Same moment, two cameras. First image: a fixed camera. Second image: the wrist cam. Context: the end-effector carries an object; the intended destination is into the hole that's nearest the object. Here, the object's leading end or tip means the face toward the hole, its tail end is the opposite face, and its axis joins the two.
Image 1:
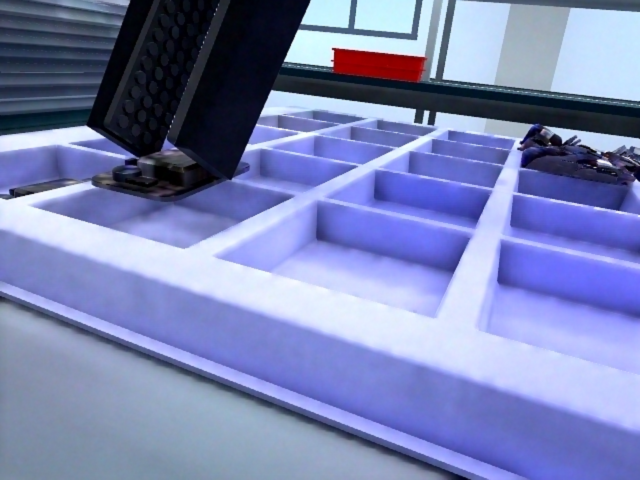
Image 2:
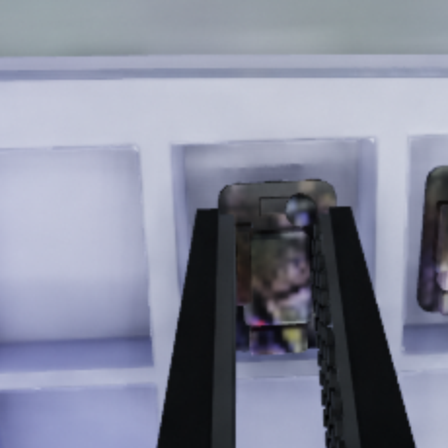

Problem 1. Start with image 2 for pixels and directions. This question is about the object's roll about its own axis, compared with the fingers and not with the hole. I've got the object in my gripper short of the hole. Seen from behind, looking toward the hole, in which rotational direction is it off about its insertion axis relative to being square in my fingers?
Counter-clockwise
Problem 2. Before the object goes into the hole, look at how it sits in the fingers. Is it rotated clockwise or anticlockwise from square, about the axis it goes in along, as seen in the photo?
It's rotated anticlockwise from square.
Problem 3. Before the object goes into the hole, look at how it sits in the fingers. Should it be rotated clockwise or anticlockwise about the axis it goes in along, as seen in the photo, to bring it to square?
It should be rotated clockwise.
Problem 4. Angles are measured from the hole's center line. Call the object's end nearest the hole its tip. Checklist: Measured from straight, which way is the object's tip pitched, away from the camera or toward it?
The tip is pitched 3.0° away from the camera.
